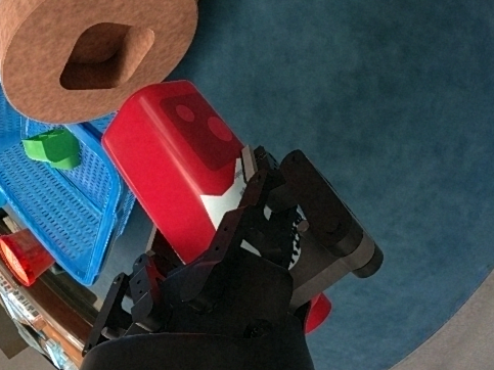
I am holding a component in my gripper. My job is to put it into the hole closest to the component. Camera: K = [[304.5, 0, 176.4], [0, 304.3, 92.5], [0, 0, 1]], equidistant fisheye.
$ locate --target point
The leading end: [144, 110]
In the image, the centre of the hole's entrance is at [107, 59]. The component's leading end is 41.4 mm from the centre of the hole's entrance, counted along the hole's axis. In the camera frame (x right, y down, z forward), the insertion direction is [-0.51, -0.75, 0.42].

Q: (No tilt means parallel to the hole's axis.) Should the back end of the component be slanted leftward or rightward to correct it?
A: It should be slanted leftward.
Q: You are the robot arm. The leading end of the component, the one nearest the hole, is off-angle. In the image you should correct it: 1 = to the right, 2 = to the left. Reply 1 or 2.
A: 1
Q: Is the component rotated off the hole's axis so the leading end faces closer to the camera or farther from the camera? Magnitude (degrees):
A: 4° closer
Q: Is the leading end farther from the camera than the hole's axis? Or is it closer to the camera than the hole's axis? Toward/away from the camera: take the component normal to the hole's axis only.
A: farther
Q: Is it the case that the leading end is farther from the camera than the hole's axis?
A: yes
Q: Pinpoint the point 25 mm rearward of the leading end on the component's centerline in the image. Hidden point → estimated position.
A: [166, 139]
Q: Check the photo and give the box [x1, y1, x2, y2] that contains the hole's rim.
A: [53, 19, 162, 90]
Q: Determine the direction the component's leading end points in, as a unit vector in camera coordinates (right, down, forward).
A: [-0.59, -0.73, 0.35]
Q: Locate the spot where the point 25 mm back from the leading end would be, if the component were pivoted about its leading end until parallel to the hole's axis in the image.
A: [163, 140]
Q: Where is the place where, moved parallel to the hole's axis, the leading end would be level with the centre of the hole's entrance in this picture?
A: [118, 66]
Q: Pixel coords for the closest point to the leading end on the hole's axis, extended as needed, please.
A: [134, 105]
